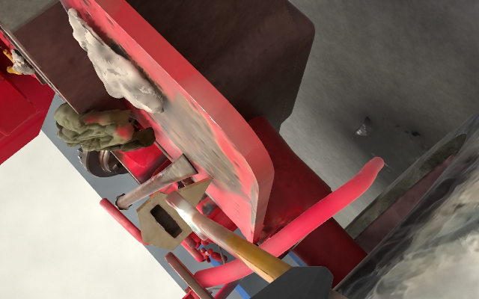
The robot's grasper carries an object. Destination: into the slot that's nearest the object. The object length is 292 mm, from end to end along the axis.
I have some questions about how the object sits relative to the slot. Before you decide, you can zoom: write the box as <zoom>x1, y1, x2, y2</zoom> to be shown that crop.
<zoom>120, 100, 270, 250</zoom>
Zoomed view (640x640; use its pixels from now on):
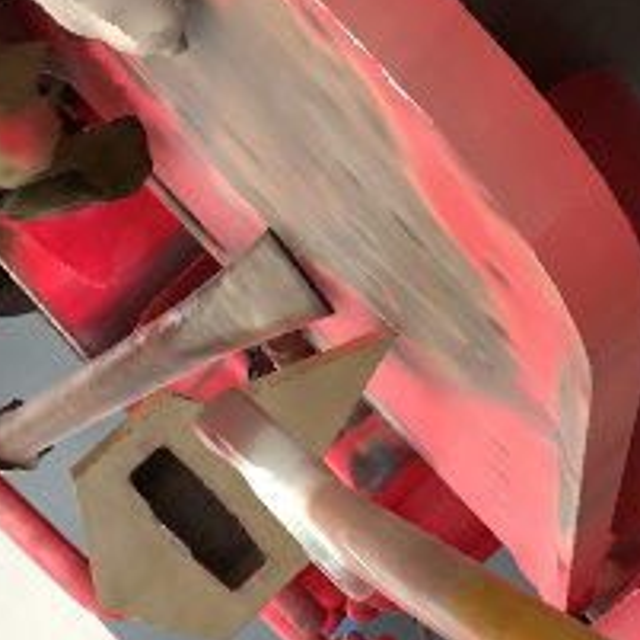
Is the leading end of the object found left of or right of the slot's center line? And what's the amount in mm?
left, 6 mm
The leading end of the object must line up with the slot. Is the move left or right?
right
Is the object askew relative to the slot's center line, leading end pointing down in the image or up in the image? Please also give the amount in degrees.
up, 3.3°
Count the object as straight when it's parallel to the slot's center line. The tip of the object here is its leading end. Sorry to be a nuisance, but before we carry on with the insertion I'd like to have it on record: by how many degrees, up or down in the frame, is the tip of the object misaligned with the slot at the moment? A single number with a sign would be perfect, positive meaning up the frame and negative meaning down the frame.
+3.3°
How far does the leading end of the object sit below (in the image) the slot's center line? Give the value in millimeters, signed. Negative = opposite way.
-26
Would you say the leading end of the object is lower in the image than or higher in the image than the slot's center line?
higher
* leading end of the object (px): [274, 480]
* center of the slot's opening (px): [197, 518]
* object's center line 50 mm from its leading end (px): [356, 533]
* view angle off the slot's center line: 7.0°
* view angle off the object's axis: 14.0°
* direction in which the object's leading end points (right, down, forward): [-0.32, 0.00, 0.95]
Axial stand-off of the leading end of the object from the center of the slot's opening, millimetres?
Can't tell exactly when looking along the axis: probably 196 to 248 mm. A look from the side would help.
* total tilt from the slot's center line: 6.1°
